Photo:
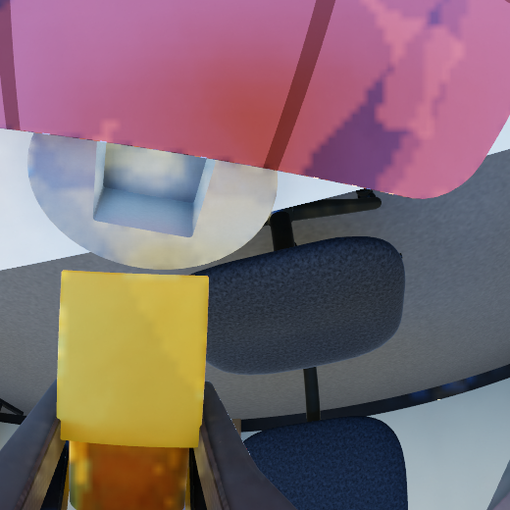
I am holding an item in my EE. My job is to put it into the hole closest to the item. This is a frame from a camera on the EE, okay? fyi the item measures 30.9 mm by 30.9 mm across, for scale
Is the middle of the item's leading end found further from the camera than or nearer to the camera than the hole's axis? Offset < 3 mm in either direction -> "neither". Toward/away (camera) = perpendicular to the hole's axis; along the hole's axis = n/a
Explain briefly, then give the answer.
Leading end at (137, 275), hole at (148, 192)
Gap along the axis ≈ 27.6 mm
Pushed straight in, it lands at (150, 198)
Its miss has a component of 5.7 px further from the camera
Scale that way ≈ 2.56 px/mm
Offset = 5.7 / 2.56 = 2.2 mm
=> neither
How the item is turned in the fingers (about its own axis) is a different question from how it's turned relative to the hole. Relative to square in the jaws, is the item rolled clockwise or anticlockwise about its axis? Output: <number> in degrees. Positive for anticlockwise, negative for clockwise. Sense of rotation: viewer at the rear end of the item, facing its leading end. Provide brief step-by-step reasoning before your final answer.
Across its leading end, its midline runs from (74, 272) to (201, 277)
Square in the fingers, that would run from (74, 272) to (200, 277)
So it's rolled about 2° anticlockwise
=> 2
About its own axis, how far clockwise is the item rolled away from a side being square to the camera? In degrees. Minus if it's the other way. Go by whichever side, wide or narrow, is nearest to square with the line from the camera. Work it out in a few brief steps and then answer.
Across its leading end, its midline runs from (74, 272) to (201, 277)
Square to the camera, that would run from (74, 272) to (200, 277)
So it's rolled about 2° anticlockwise
=> -2
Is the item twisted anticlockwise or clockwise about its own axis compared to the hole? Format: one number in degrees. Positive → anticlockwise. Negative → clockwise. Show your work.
Across its leading end, its midline runs from (74, 272) to (201, 277)
Matched to the hole, that would run from (73, 272) to (199, 277)
So it's rolled about 6° anticlockwise
=> 6
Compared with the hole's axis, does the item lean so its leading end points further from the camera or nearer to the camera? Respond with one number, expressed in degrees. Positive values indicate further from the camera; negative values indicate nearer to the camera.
-34
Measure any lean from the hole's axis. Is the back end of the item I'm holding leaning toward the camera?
No.
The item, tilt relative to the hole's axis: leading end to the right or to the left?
Left
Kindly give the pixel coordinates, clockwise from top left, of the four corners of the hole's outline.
(97, 137), (216, 159), (191, 238), (92, 220)
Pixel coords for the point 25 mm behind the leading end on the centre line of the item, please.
(133, 376)
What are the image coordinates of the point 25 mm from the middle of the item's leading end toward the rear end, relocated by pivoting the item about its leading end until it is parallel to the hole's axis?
(120, 370)
